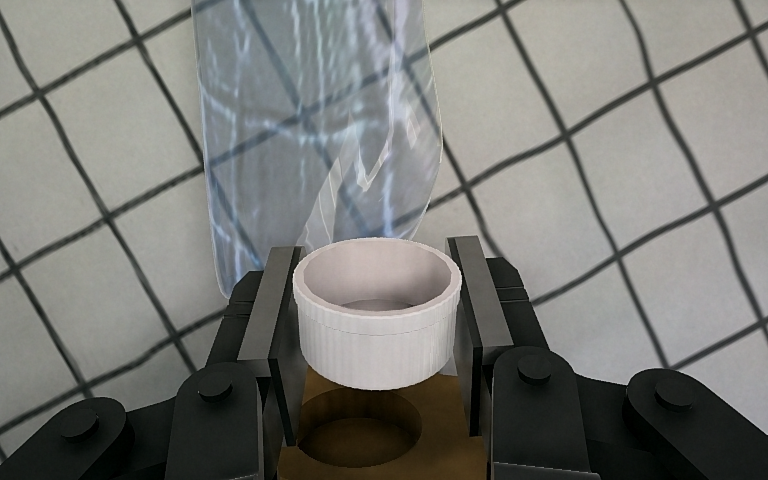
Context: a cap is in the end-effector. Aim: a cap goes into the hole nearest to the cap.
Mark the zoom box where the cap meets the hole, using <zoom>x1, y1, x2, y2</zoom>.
<zoom>150, 120, 510, 480</zoom>
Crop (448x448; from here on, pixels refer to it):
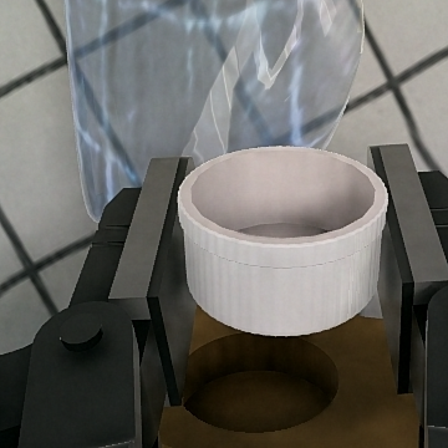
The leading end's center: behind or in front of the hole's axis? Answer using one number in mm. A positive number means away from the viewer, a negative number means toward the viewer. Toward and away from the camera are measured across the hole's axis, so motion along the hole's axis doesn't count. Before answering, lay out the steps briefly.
Leading end at (282, 277), hole at (257, 376)
Gap along the axis ≈ 29.4 mm
Pushed straight in, it lands at (281, 427)
Its miss has a component of 50.8 px toward the viewer
Scale that way ≈ 3.47 px/mm
Offset = 50.8 / 3.47 = 14.6 mm
So: -14.6
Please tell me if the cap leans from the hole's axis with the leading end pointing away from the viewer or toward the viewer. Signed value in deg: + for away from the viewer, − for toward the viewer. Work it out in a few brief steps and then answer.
Leading end at (282, 277)
10 mm back along its center line: (282, 225)
If it were straight, that would be at (283, 221)
The difference has a component of 3.2 px toward the viewer
At about 2.56 px/mm, that's 3.2 / 2.56 = 1.2 mm
Its tail end leans asin(1.2 / 10) = 7° that way, so its leading end points away from the viewer
So: 7
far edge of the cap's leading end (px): (281, 228)
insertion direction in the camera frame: [-0.01, 0.95, 0.30]
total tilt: 7°
